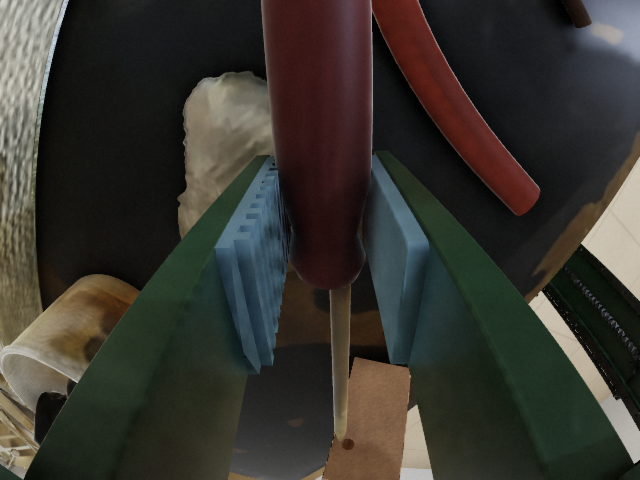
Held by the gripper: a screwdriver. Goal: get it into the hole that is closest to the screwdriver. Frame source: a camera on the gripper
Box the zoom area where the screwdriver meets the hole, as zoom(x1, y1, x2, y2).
zoom(280, 380, 380, 480)
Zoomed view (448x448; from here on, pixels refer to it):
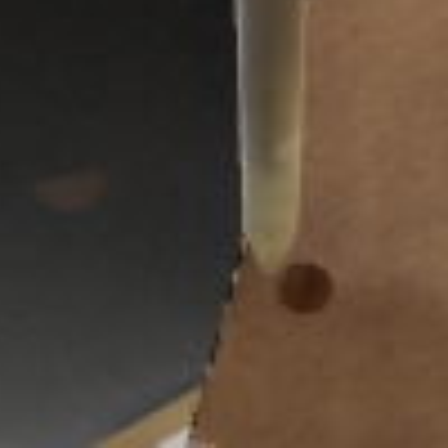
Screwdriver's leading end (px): (270,266)
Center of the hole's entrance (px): (304,287)
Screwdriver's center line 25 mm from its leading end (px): (268,179)
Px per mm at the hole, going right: 8.2
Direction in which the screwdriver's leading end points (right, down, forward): [0.05, 0.84, 0.54]
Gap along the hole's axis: 5 mm
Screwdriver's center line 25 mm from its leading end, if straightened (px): (302,167)
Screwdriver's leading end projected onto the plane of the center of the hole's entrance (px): (263,284)
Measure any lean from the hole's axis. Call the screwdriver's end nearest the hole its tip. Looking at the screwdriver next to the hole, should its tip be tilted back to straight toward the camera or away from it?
Its tip should be tilted back toward the camera.
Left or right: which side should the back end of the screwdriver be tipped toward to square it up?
Right
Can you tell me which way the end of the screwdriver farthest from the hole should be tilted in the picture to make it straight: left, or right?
Right
